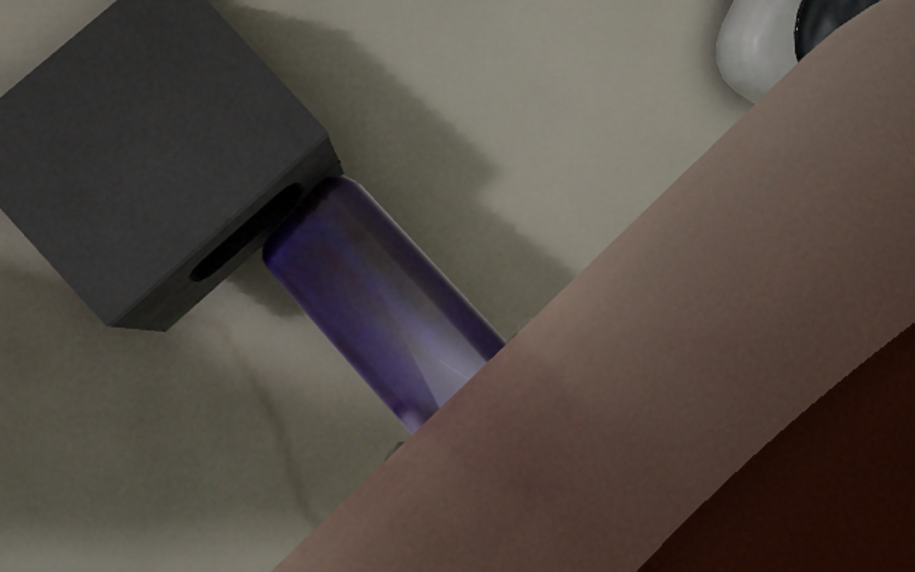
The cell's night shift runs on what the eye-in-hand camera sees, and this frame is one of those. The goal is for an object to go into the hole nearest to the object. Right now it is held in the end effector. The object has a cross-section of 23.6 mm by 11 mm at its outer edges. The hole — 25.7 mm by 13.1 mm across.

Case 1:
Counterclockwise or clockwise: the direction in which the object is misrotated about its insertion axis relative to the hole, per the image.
counterclockwise

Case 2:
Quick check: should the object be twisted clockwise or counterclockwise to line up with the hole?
clockwise

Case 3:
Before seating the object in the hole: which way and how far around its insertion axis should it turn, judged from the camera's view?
clockwise 14°

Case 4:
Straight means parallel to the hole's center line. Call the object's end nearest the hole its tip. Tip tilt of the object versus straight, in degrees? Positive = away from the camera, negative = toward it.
+11°

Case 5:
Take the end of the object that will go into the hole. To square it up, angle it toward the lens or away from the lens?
Toward the lens

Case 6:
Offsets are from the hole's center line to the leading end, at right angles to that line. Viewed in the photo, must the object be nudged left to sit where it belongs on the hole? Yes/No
Yes

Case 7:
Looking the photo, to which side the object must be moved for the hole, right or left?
Left

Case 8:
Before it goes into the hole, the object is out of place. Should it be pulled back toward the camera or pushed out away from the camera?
Pulled back
